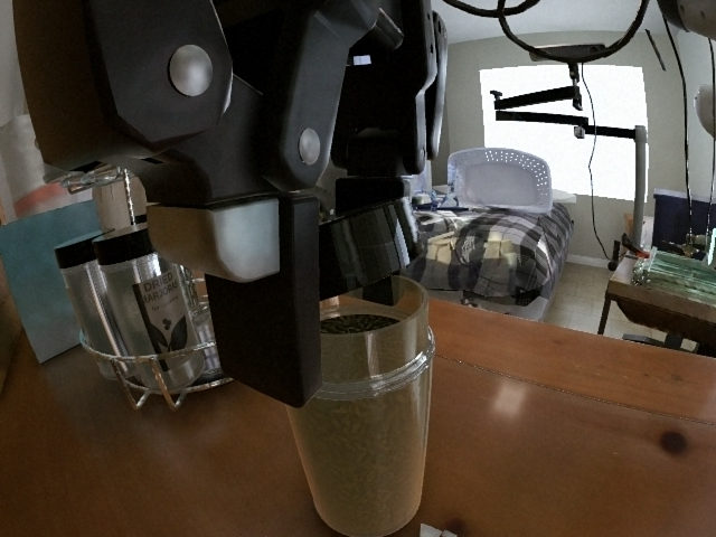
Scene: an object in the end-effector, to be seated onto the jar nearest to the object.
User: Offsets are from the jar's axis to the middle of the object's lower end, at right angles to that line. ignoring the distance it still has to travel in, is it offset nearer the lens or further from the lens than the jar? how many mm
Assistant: nearer the lens, 1.1 mm

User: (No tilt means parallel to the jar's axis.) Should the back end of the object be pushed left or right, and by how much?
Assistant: Right, 13°

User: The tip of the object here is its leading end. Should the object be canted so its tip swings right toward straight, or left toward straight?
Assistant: Left

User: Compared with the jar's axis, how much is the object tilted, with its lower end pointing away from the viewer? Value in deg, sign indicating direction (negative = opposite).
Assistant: -7

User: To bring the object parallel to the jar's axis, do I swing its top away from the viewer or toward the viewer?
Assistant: Toward

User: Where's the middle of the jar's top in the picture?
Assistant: x=348, y=297

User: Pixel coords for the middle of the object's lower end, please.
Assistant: x=331, y=272

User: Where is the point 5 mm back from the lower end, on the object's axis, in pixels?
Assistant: x=325, y=253

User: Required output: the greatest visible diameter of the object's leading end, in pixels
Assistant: 189

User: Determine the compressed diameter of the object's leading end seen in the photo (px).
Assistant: 38

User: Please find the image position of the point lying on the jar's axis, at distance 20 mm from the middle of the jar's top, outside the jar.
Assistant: x=342, y=217

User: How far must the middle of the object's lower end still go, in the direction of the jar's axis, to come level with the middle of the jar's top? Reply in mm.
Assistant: 7.1 mm

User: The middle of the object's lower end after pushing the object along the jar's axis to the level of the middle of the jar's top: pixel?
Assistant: x=334, y=300

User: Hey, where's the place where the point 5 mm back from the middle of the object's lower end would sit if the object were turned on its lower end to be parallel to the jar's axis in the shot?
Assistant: x=329, y=252

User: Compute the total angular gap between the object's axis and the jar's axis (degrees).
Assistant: 14
